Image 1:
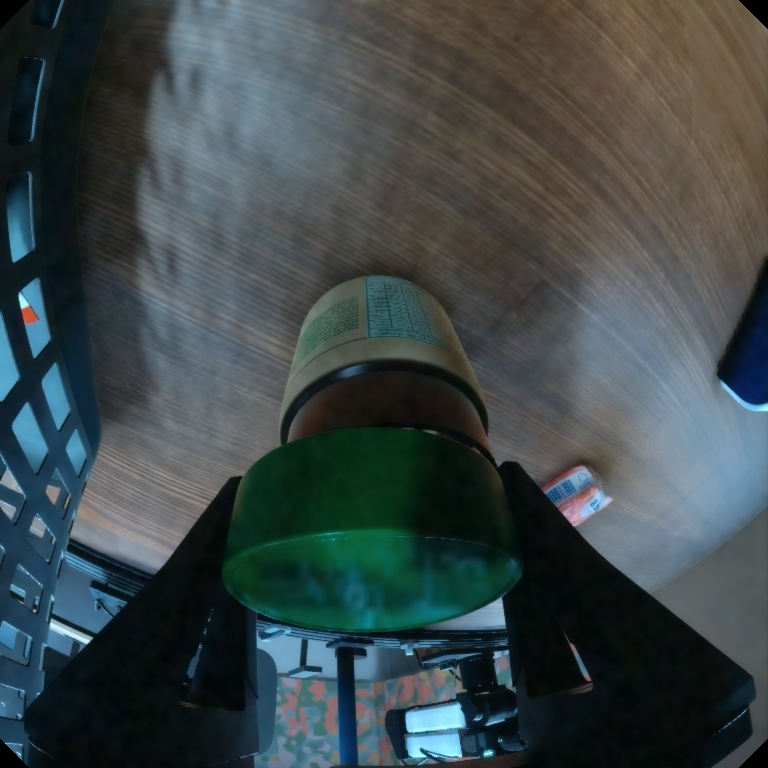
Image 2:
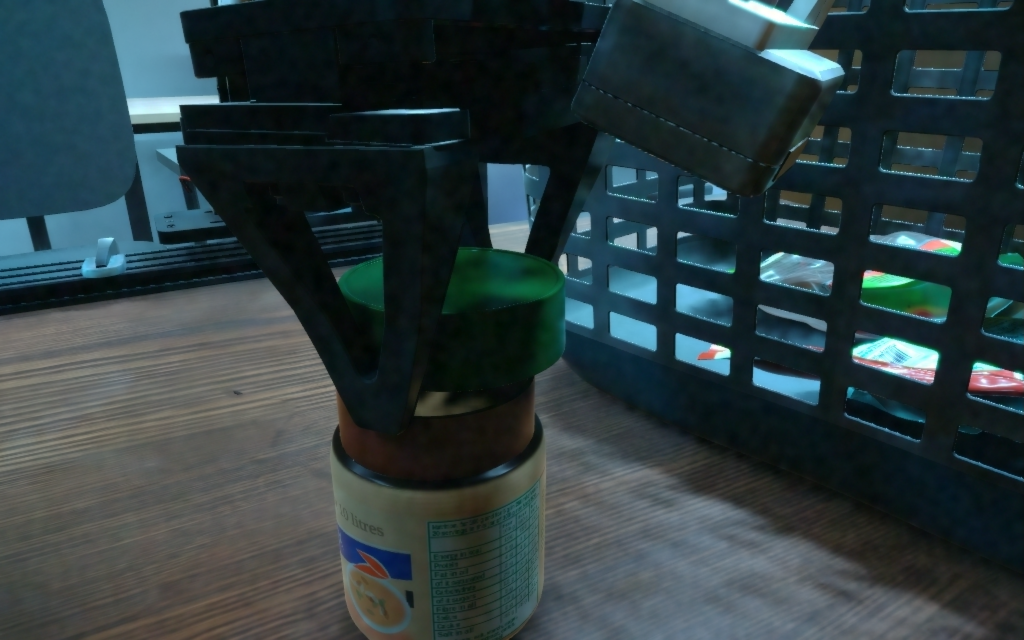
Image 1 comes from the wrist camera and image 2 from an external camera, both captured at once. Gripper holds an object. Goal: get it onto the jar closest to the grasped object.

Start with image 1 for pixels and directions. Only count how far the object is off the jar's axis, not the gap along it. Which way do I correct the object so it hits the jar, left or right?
right

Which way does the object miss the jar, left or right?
left

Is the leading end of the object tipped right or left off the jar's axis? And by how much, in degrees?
1° right

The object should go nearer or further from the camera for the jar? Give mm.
Further, 3 mm.

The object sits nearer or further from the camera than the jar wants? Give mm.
Nearer, 3 mm.
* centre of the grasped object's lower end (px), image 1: (370,520)
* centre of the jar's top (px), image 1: (390,502)
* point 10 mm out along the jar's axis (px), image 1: (393,534)
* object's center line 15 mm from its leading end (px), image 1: (373,576)
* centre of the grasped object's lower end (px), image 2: (455,342)
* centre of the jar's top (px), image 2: (436,370)
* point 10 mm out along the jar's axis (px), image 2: (435,339)
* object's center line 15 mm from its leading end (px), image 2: (453,295)
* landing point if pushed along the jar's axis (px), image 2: (455,365)
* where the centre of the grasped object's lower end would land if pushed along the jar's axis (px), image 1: (369,496)
